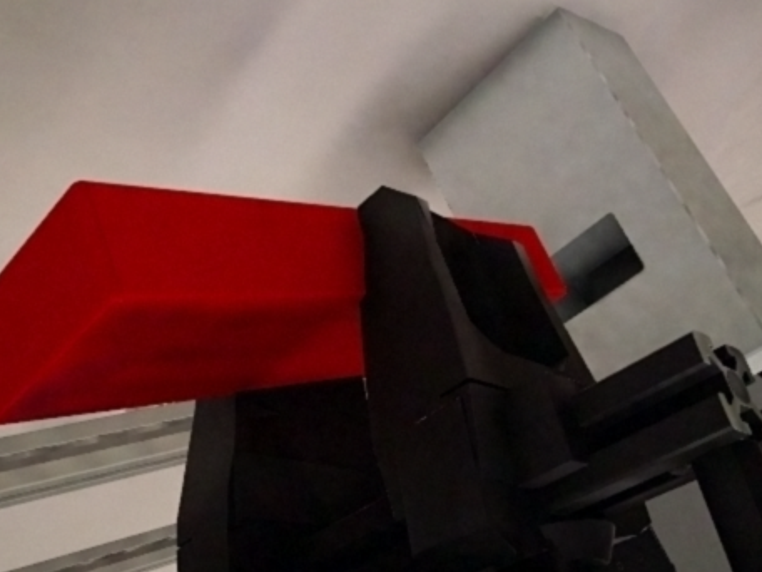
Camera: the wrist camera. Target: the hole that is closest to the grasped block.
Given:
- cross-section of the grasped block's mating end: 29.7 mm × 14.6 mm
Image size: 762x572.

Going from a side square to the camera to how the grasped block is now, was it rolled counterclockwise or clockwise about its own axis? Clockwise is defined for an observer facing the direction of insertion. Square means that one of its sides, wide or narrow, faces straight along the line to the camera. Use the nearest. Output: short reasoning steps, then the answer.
Across its leading end, its midline runs from [477, 265] to [510, 332]
Square to the camera, that would run from [493, 260] to [494, 336]
So it's rolled about 29° counterclockwise
So: counterclockwise
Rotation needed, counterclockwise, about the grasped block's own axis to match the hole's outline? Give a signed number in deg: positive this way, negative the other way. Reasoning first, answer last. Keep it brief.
Across its leading end, its midline runs from [477, 265] to [510, 332]
Matched to the hole, that would run from [476, 266] to [511, 331]
So it's rolled about 2° clockwise
So: +2
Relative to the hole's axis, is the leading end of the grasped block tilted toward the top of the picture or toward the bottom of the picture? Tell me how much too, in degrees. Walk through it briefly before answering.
Leading end at [493, 298]
50 mm back along its center line: [307, 300]
If it were straight, that would be at [292, 299]
The difference has a component of 0.0 px toward the top of the picture
At about 6.9 px/mm, that's 0.0 / 6.9 = 0.0 mm
Its back end leans asin(0.0 / 50) = 0° that way
So: 0°
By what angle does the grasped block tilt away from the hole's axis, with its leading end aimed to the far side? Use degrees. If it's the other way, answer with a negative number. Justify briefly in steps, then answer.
If it were straight, the grasped block would be seen about 36° from end-on
It's seen about 32° from end-on
Its back end leans 36 - 32 = 4° to the near side, so its leading end points to the far side
So: +4
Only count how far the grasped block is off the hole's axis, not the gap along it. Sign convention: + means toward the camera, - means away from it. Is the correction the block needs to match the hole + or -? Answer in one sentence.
The correction is -.
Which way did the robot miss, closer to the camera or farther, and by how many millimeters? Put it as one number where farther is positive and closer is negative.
-9.2 mm
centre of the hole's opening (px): [577, 275]
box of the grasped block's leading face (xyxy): [424, 224, 572, 367]
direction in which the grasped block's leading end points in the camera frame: [0.64, 0.01, 0.77]
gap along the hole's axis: 46.0 mm
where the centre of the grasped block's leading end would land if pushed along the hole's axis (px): [612, 297]
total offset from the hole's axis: 10.4 mm
